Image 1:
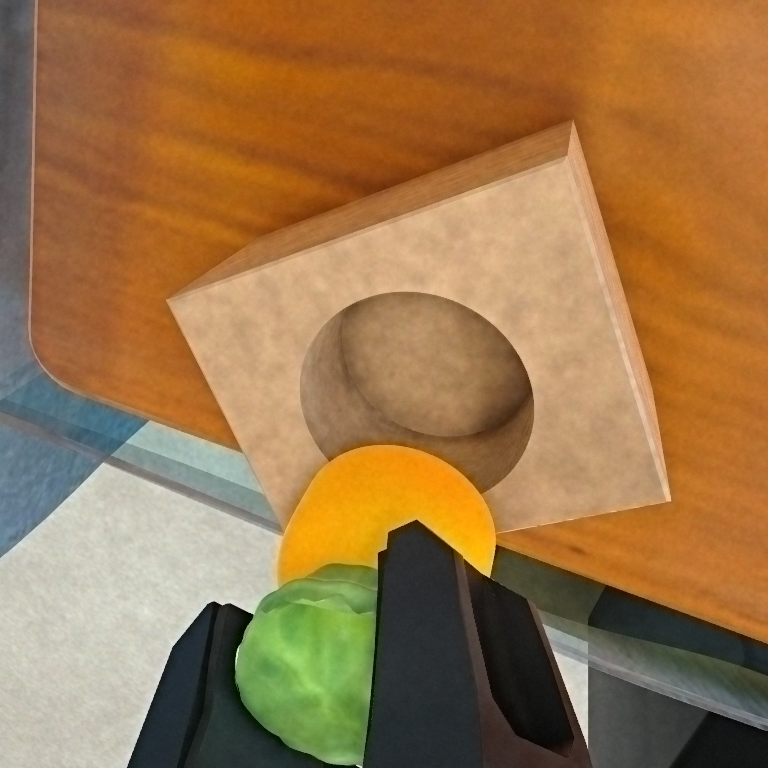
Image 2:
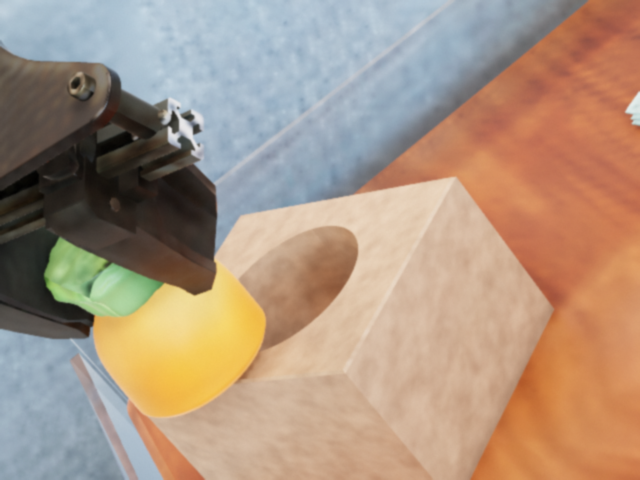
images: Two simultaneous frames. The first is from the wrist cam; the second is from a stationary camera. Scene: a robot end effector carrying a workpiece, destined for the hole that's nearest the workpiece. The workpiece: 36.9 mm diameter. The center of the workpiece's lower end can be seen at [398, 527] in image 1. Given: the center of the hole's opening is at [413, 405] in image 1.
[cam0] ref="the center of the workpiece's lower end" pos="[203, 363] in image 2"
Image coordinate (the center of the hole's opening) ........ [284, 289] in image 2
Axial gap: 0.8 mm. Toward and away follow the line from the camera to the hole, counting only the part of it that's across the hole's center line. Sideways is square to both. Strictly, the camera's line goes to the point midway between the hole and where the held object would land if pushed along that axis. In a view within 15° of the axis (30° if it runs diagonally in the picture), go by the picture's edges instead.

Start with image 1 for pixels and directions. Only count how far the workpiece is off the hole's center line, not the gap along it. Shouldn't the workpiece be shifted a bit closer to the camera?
Yes
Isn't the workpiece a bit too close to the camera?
No
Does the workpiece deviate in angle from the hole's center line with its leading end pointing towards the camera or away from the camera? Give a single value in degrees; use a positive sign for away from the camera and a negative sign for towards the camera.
1.4
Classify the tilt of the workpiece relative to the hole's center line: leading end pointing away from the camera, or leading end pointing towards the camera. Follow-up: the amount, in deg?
1.4 degrees away
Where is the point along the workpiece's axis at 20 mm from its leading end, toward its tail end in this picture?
[372, 595]
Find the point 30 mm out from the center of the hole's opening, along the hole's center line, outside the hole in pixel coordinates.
[369, 501]
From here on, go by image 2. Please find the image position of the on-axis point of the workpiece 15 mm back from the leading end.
[166, 318]
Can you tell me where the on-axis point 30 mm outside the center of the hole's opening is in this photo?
[210, 199]
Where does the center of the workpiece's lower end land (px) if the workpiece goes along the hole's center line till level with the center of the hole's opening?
[205, 365]
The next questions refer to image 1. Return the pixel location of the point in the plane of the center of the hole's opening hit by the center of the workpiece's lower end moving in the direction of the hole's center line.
[399, 524]
